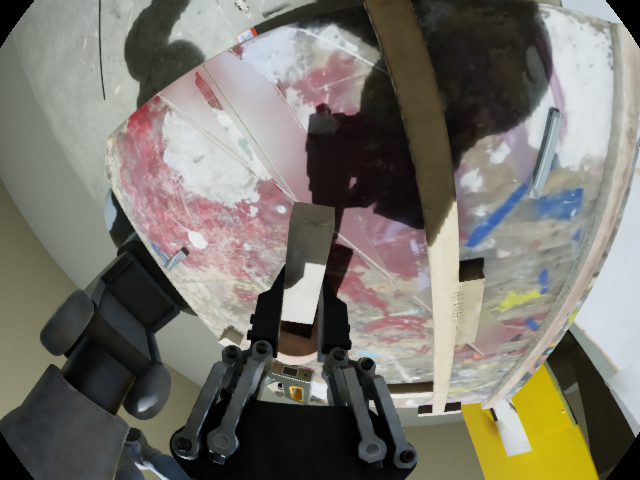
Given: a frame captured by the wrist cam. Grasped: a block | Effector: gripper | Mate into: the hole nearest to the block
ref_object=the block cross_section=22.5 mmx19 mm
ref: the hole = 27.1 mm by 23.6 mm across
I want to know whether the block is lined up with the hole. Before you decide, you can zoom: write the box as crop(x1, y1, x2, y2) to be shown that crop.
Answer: crop(220, 230, 380, 390)
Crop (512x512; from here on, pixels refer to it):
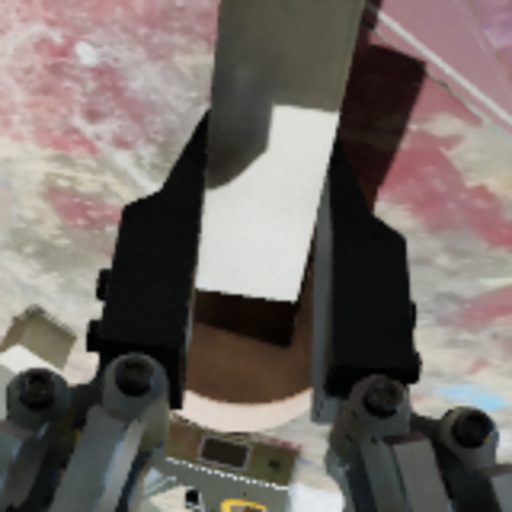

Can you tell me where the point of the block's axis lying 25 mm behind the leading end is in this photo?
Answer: [261, 190]

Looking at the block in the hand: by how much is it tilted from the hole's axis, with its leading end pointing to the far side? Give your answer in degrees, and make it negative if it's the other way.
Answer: -16

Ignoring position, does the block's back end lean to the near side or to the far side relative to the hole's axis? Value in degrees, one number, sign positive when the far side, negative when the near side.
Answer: 16

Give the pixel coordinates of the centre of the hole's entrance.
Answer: [244, 286]

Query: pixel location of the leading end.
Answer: [250, 262]

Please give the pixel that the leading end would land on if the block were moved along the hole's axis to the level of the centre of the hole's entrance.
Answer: [249, 268]

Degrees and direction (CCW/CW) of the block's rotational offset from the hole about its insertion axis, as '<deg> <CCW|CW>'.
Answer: 9 CCW

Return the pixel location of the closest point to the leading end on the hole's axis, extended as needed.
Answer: [245, 280]

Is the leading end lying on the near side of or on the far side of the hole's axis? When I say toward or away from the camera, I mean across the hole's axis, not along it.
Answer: far side

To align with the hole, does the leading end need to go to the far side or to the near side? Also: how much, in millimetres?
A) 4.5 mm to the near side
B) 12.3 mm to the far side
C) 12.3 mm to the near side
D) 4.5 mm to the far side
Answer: A

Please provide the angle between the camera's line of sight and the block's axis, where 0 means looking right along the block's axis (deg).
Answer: 37

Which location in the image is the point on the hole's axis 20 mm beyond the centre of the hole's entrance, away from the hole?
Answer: [249, 254]

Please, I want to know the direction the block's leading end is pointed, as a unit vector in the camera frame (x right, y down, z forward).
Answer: [-0.15, 0.79, 0.59]
